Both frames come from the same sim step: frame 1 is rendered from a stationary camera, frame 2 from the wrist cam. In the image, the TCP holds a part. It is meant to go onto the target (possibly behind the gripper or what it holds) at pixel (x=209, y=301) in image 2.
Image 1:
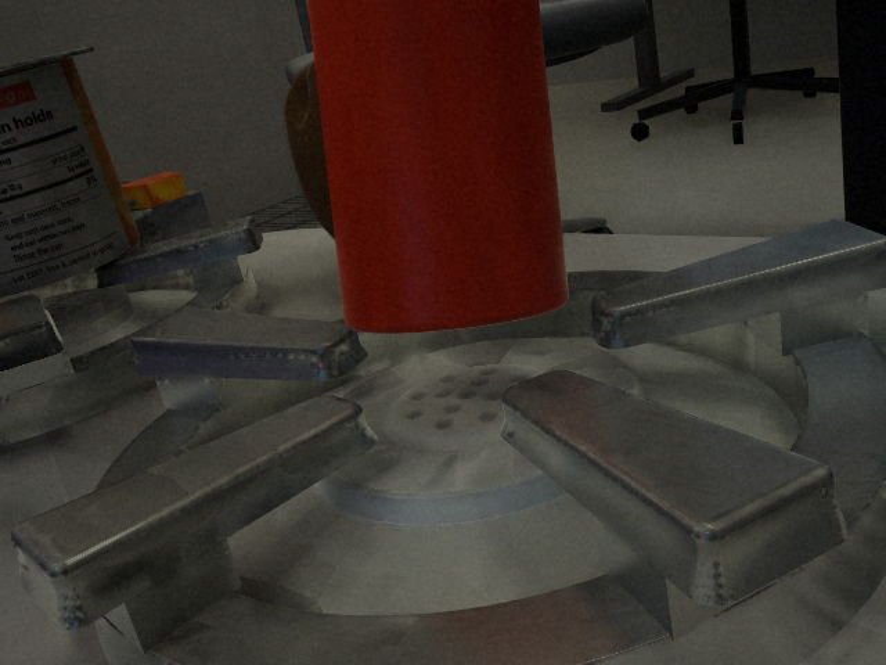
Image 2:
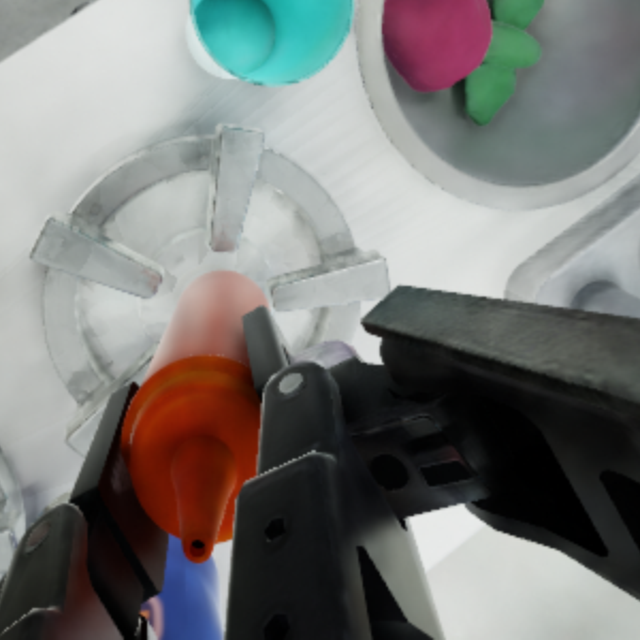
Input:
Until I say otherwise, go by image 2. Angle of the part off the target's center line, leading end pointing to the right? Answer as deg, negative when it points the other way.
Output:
+8
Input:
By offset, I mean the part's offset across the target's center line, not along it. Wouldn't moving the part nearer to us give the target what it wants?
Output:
Yes
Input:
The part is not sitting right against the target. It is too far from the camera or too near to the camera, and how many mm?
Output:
Too far from the camera, by 1 mm.
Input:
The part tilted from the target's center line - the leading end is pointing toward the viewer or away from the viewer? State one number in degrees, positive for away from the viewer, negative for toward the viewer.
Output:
+11
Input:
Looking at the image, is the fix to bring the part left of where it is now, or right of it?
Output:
The fix is to bring it left.
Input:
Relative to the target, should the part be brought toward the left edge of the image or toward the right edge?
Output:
It should be brought toward the left edge.
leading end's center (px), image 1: (457, 315)
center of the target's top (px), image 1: (470, 393)
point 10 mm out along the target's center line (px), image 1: (459, 339)
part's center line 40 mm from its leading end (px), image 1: (428, 57)
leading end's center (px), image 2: (223, 318)
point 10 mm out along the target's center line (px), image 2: (212, 312)
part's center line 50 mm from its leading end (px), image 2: (216, 374)
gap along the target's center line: 15 mm
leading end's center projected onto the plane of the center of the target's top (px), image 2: (217, 301)
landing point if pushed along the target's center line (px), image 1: (474, 400)
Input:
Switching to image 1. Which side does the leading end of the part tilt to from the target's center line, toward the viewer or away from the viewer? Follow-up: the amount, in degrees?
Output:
toward, 13 degrees
